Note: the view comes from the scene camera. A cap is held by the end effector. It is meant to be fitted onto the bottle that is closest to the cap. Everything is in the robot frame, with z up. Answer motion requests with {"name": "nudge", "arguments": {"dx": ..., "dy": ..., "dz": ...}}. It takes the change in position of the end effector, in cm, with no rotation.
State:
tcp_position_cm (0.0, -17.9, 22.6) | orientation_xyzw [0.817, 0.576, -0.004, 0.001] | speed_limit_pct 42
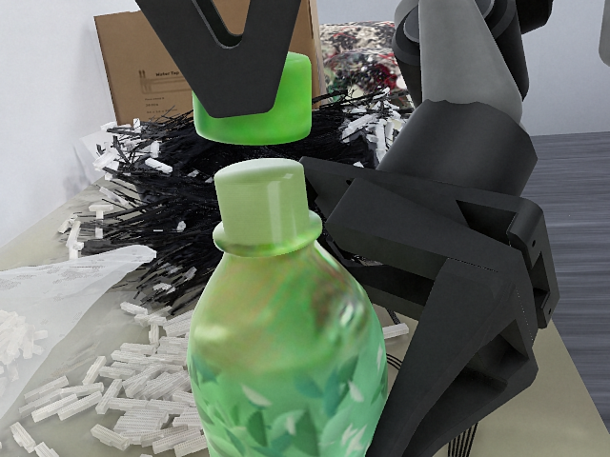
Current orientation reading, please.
[0.817, 0.576, -0.004, 0.001]
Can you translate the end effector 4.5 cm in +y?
{"name": "nudge", "arguments": {"dx": 0.0, "dy": 4.5, "dz": 0.0}}
